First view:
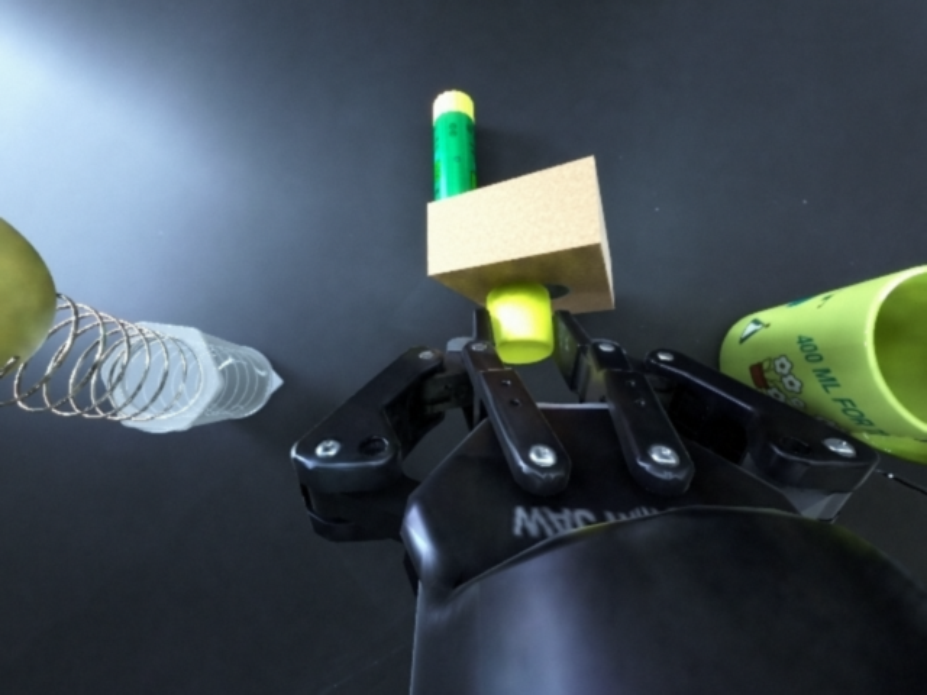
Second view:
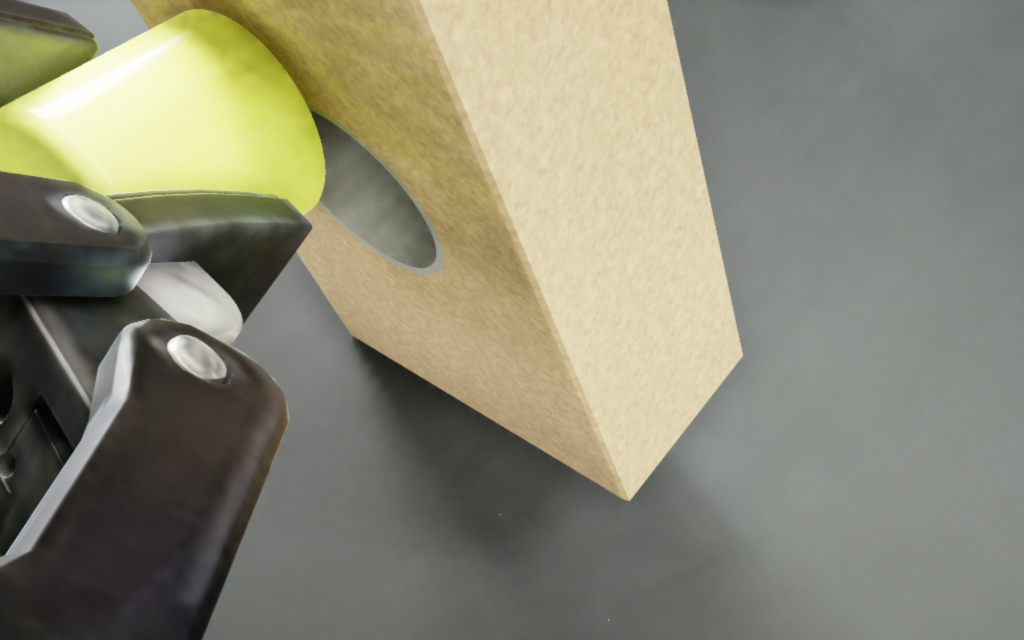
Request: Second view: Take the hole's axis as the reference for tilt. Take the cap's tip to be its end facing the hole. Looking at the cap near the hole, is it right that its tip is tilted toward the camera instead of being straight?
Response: No

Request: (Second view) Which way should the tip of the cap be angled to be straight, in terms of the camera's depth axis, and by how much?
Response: Toward the camera, 14°

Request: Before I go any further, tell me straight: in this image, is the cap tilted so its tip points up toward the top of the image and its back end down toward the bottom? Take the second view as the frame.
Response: No

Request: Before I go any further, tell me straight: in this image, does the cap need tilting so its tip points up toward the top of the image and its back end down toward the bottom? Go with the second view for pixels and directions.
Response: Yes

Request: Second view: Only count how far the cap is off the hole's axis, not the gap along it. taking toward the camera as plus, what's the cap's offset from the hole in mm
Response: +5 mm

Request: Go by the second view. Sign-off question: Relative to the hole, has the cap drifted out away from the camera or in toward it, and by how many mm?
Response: In toward the camera, 5 mm

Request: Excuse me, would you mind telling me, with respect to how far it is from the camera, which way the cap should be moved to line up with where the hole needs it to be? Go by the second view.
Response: Farther from the camera

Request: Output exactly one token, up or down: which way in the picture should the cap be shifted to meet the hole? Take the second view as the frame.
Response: down

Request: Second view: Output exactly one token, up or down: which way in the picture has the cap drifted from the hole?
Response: up

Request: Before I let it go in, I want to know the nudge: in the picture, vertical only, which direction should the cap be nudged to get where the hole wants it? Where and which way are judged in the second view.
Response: Down
